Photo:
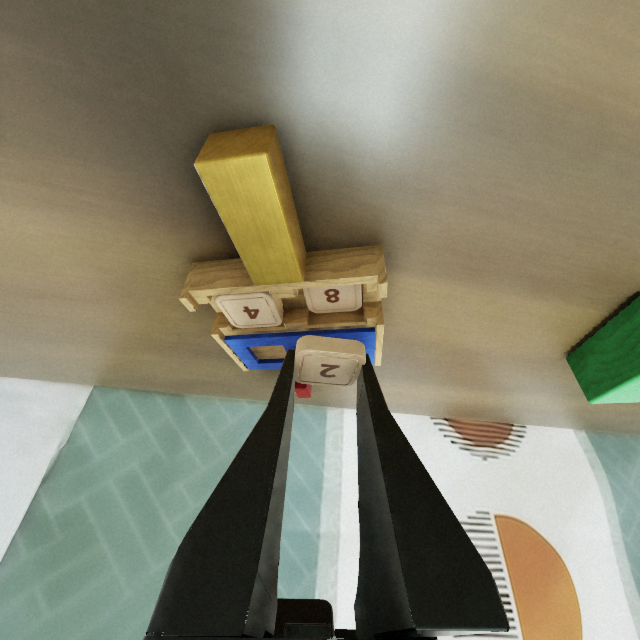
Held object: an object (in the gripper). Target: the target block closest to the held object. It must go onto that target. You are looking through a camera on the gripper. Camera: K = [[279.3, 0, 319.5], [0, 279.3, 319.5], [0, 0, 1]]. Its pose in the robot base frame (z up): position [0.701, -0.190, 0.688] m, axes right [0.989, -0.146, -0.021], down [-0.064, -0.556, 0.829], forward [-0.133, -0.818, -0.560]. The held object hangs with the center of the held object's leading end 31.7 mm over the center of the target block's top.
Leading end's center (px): (327, 355)
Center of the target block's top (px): (332, 296)
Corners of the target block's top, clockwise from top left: (298, 279), (361, 273), (362, 311), (309, 314)
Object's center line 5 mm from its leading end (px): (327, 365)
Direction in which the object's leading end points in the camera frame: [0.02, -0.77, 0.63]
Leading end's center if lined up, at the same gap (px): (333, 354)
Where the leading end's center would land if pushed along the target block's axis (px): (327, 298)
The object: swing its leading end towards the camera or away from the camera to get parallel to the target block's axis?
Towards
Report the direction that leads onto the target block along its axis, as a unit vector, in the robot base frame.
[0.00, 0.00, -1.00]
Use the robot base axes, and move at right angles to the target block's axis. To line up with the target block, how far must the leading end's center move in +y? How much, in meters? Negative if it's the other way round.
0.0013
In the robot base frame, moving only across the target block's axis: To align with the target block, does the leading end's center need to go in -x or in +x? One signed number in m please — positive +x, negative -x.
0.0026
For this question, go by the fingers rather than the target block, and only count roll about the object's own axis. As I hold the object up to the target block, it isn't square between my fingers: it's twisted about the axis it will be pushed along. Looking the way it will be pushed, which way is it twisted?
Clockwise
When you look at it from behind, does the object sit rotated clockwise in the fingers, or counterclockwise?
clockwise
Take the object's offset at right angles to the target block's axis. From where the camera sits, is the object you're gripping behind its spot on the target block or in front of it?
Behind
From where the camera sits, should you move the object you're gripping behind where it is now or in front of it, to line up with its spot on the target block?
In front
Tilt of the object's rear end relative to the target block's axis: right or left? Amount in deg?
0 degrees
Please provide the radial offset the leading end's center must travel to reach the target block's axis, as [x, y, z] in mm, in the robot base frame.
[2.6, 1.3, 0.0]
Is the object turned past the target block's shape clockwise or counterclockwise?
clockwise
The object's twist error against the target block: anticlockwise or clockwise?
The twist error is clockwise.
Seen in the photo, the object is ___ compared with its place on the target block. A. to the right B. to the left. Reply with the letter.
B
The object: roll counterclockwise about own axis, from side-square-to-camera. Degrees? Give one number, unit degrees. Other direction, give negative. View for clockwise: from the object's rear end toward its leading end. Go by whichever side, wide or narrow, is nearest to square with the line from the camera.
-10
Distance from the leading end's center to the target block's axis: 0.0029 m
